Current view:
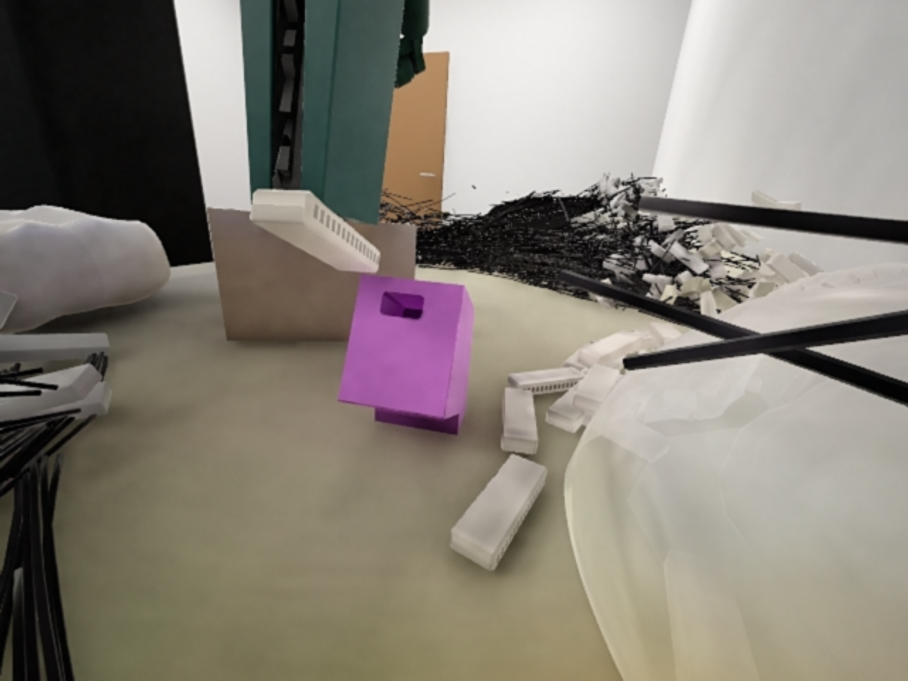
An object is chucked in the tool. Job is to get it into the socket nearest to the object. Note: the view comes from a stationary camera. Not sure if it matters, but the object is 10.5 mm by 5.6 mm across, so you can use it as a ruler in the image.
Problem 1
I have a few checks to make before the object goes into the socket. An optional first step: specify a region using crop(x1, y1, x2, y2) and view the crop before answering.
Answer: crop(230, 110, 450, 330)
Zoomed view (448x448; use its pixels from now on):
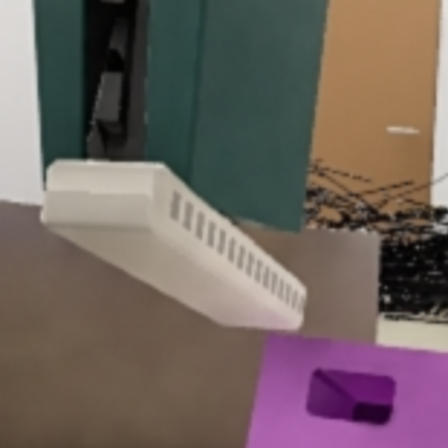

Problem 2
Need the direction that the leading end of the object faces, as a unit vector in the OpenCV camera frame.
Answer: [0.15, 0.06, 0.99]

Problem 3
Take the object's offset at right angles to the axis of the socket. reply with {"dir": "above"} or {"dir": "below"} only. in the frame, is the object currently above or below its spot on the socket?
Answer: {"dir": "above"}

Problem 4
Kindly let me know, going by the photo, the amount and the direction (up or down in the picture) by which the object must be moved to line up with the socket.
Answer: Down, 9.4 mm

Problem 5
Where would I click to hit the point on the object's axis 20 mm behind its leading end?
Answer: [179, 247]

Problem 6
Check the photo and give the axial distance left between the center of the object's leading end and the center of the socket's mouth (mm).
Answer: 7.7

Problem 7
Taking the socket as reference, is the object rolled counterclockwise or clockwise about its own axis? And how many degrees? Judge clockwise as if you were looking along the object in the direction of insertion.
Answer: 2 deg counterclockwise

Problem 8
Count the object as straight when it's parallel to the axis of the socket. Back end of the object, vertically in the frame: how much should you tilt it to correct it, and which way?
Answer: 4°, up

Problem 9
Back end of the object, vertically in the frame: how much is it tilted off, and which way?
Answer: 4°, down

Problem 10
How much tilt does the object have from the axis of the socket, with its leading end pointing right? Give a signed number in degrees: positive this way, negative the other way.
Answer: 0

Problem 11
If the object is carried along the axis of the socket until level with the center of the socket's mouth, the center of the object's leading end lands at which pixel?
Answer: [287, 326]

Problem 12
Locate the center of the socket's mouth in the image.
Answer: [350, 396]

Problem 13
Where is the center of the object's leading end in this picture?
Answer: [264, 305]
